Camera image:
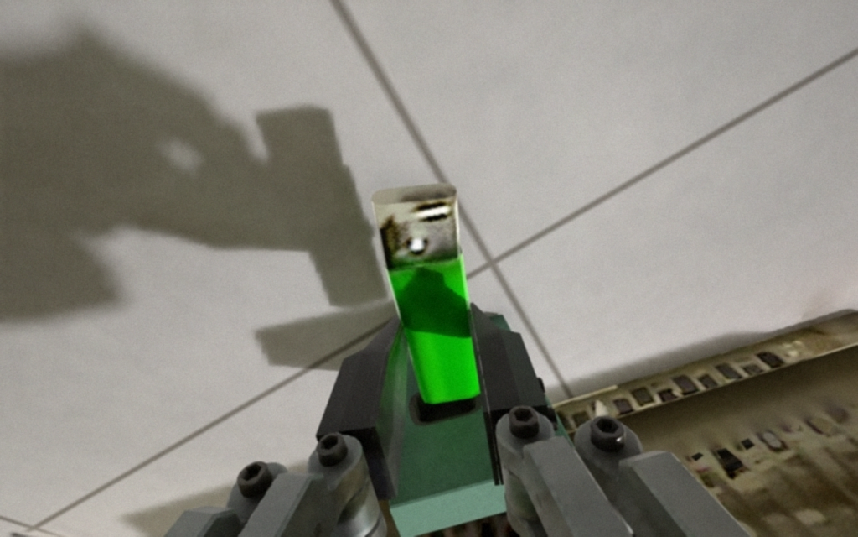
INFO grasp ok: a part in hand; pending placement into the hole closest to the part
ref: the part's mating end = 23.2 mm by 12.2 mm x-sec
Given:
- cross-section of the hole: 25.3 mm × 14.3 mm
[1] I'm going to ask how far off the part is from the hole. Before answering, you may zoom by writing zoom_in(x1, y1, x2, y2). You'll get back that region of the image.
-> zoom_in(330, 197, 670, 537)
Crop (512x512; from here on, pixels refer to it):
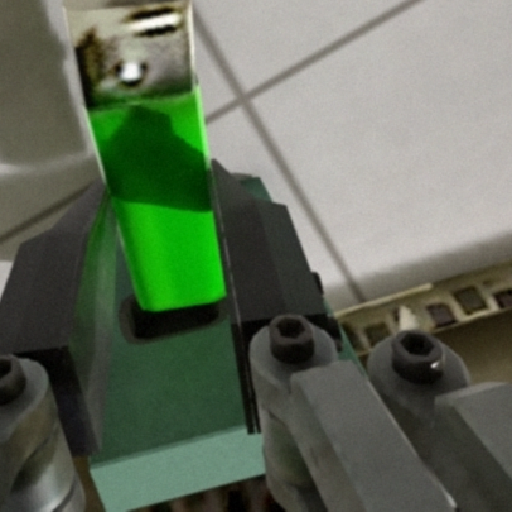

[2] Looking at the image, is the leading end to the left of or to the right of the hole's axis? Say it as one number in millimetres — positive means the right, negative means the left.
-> 3.3

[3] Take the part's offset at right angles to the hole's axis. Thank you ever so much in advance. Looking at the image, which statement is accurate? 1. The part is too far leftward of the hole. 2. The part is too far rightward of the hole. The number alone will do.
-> 2

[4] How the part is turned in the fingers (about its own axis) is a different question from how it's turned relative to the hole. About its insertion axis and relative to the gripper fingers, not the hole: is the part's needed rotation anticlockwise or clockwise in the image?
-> clockwise

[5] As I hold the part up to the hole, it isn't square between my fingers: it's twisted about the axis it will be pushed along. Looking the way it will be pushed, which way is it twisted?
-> Counterclockwise

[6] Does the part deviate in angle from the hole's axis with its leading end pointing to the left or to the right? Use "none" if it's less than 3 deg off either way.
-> none

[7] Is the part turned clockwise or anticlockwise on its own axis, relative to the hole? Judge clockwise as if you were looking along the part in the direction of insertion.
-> Clockwise

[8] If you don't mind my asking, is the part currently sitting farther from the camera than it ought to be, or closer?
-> closer

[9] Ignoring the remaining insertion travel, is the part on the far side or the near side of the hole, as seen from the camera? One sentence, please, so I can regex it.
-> It is on the near side.

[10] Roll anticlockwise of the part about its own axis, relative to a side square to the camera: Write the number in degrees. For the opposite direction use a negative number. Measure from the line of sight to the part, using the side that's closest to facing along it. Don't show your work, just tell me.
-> -3

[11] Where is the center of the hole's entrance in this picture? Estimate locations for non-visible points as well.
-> (172, 309)

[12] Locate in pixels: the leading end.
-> (181, 287)

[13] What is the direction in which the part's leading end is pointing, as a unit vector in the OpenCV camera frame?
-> [0.16, 0.82, 0.54]

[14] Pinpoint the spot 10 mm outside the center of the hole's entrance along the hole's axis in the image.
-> (168, 285)

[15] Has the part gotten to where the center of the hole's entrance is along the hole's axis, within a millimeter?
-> No

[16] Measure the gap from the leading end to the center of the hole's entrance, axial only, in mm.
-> 12.1 mm

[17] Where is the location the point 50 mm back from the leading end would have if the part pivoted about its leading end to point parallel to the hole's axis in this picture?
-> (154, 129)
